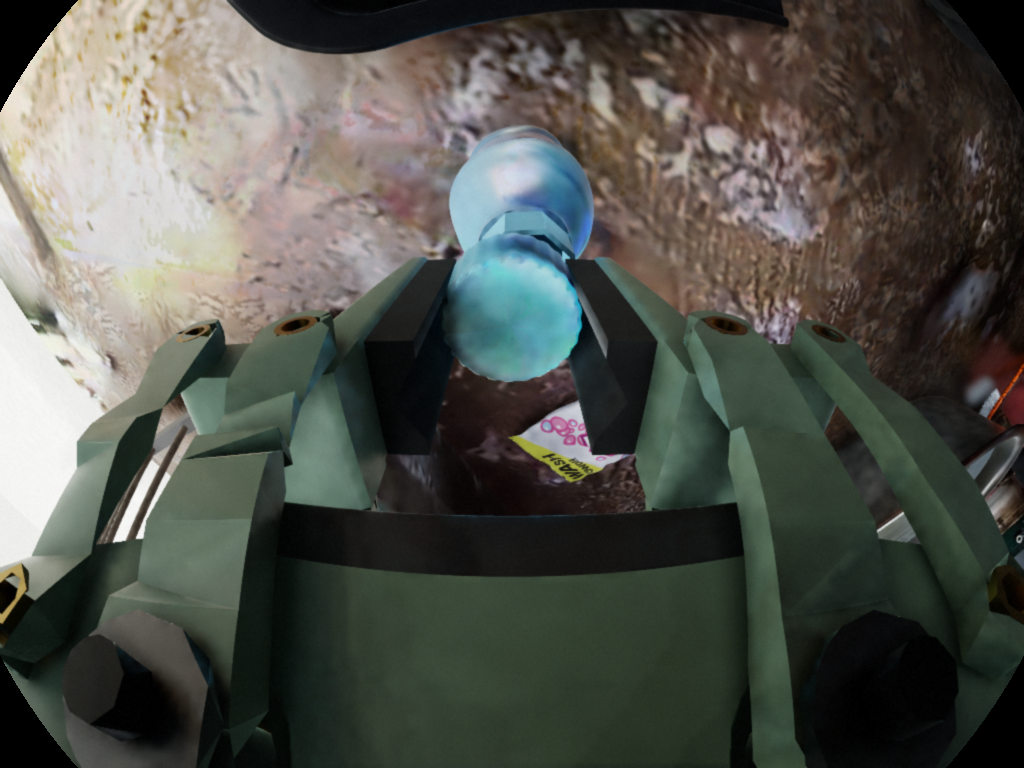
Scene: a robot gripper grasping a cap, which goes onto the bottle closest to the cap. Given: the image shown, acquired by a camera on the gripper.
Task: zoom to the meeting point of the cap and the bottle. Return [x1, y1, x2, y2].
[410, 170, 640, 400]
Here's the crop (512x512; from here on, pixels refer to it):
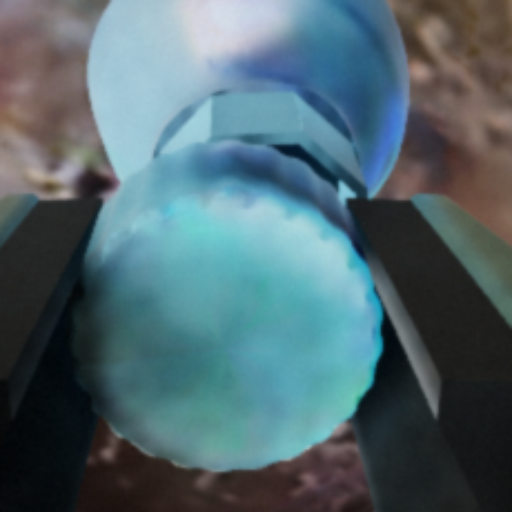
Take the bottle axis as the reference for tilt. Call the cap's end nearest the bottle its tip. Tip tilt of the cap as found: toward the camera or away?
As found, the tip is tilted 5° away from the camera.
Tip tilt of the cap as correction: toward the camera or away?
As correction, the tip should be tilted 5° toward the camera.
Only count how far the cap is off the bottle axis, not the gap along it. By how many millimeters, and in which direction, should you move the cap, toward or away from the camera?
3 mm toward the camera
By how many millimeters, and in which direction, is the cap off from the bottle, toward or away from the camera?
3 mm away from the camera
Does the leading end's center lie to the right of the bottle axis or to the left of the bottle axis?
left
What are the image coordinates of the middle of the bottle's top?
(261, 232)
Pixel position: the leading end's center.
(225, 269)
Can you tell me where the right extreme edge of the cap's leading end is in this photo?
(362, 264)
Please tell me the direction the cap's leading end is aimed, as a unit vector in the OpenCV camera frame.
[0.00, -0.59, 0.81]
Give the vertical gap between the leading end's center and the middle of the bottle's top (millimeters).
4
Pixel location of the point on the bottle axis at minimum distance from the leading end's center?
(263, 246)
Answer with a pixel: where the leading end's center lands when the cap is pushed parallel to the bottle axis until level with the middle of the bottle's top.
(225, 256)
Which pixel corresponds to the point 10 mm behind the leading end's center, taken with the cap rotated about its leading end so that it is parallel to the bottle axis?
(225, 314)
